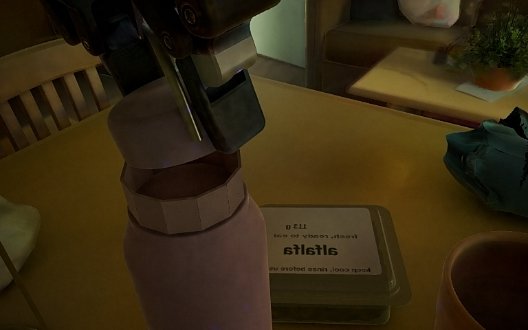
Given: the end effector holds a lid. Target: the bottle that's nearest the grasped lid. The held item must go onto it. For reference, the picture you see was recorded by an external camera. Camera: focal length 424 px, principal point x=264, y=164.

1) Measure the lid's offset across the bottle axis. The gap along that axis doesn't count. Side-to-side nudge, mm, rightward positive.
-6 mm

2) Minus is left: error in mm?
6 mm

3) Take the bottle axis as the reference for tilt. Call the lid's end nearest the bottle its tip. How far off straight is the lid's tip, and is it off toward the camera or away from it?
8°, toward the camera

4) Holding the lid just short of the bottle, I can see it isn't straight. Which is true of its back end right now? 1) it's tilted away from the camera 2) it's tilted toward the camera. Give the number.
1

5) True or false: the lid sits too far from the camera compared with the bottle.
True

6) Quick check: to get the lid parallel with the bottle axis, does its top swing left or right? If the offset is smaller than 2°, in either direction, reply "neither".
Right

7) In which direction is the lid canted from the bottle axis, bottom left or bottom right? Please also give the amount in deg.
Right, 12°
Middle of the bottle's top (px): x=182, y=163
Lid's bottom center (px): x=190, y=131
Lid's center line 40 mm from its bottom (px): x=152, y=40
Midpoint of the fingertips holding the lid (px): x=201, y=137
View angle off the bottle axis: 57°

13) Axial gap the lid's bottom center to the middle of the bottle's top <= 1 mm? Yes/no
No
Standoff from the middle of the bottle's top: 14 mm
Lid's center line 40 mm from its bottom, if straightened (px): x=175, y=39
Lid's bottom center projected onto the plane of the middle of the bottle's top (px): x=195, y=157
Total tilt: 14°
